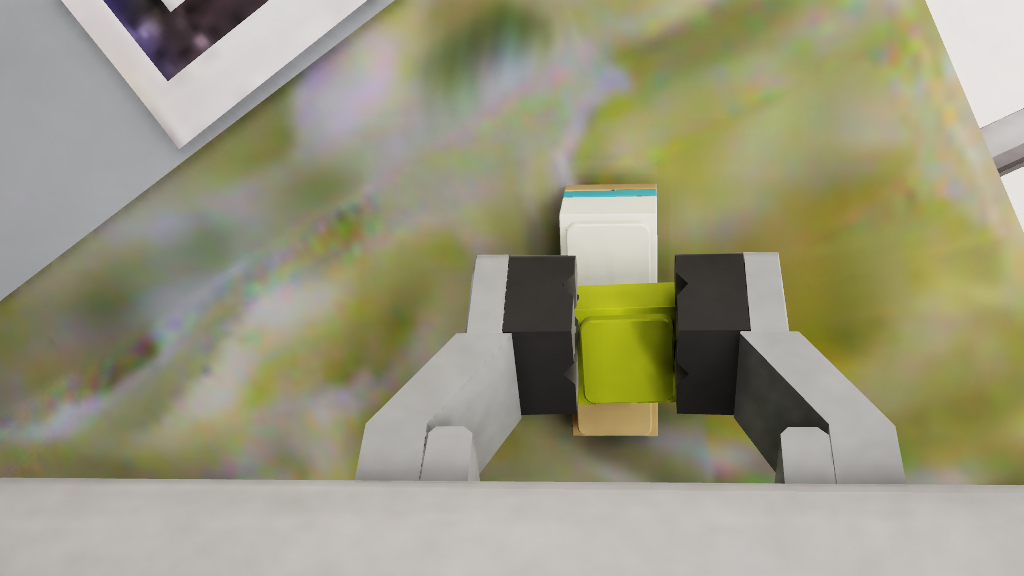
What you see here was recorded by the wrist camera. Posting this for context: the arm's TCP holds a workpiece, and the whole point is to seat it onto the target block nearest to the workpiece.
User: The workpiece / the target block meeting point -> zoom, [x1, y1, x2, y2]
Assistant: [470, 150, 740, 420]
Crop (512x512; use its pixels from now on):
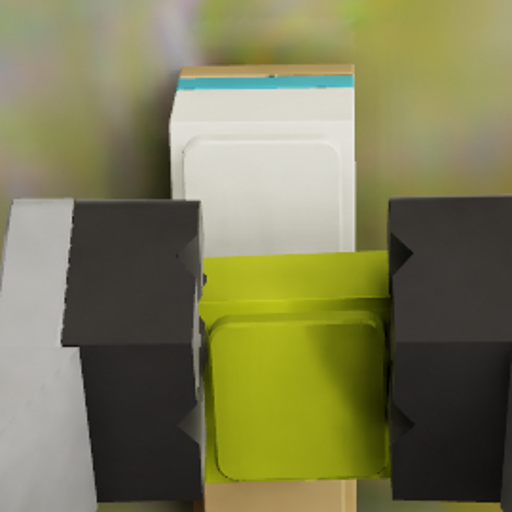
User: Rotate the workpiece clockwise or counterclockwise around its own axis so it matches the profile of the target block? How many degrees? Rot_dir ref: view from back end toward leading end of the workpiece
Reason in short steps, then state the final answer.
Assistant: Across its leading end, its midline runs from [203, 345] to [396, 338]
Matched to the target block, that would run from [203, 342] to [396, 341]
So it's rolled about 2° counterclockwise
So: 2 degrees clockwise
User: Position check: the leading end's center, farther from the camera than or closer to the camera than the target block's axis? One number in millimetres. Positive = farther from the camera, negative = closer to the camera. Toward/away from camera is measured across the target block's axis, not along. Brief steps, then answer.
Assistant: Leading end at [299, 341], target block at [263, 260]
Gap along the axis ≈ 10.9 mm
Pushed straight on, it lands at [301, 291]
Its miss has a component of 28.9 px farther from the camera
Scale that way ≈ 10.74 px/mm
Offset = 28.9 / 10.74 = 2.7 mm
So: 2.7
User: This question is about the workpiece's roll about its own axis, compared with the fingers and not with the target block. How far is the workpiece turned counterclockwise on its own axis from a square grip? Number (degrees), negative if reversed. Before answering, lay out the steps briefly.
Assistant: Across its leading end, its midline runs from [203, 345] to [396, 338]
Square in the fingers, that would run from [203, 342] to [396, 341]
So it's rolled about 2° counterclockwise
So: 2
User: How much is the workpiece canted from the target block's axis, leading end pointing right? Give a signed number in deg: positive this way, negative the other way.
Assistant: -1
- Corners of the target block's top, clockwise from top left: [179, 141], [342, 139], [343, 375], [187, 375]
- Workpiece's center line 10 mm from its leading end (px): [298, 394]
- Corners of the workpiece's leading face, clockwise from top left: [198, 256], [393, 249], [399, 425], [209, 430]
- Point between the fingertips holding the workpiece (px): [295, 243]
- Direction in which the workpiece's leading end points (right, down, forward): [0.09, -0.38, 0.92]
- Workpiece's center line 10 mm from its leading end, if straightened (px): [297, 392]
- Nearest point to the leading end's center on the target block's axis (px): [258, 308]
